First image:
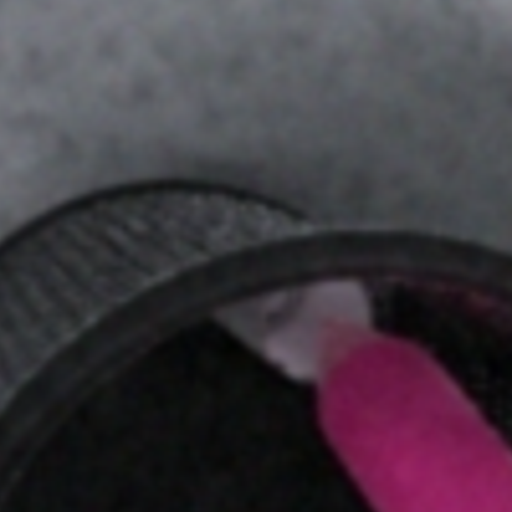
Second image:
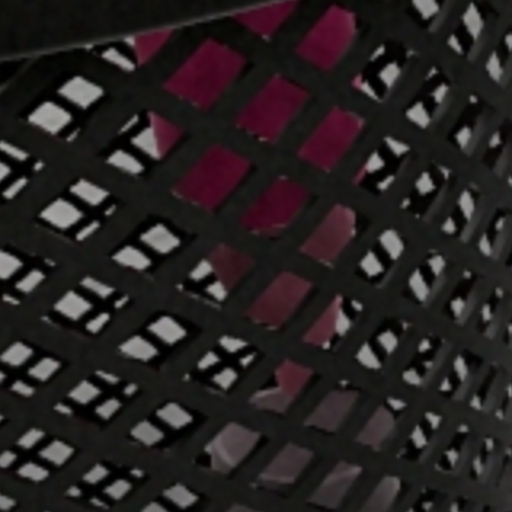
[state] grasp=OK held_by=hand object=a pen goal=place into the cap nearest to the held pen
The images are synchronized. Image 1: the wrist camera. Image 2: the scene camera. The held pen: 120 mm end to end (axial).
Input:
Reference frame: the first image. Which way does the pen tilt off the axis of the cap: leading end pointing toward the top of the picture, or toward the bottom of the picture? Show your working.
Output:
Leading end at (327, 326)
50 mm back along its center line: (459, 504)
If it were straight, that would be at (464, 411)
The difference has a component of 95.0 px toward the bottom of the picture
At about 9.22 px/mm, that's 95.0 / 9.22 = 10.3 mm
Its tail end leans asin(10.3 / 50) = 12° that way, so its leading end points toward the top of the picture
Answer: up

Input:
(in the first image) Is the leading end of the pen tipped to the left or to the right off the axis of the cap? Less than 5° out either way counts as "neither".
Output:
neither
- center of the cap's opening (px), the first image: (318, 322)
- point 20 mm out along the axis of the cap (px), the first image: (364, 351)
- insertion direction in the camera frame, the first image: [-0.27, -0.19, 0.94]
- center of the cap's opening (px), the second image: (303, 431)
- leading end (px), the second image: (303, 391)
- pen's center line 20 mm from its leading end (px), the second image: (271, 198)
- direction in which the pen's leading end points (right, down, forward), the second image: [0.21, 0.72, 0.66]
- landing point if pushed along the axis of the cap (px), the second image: (304, 430)
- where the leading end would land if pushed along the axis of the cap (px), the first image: (318, 321)

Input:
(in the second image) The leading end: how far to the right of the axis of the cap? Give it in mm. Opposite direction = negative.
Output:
0.1
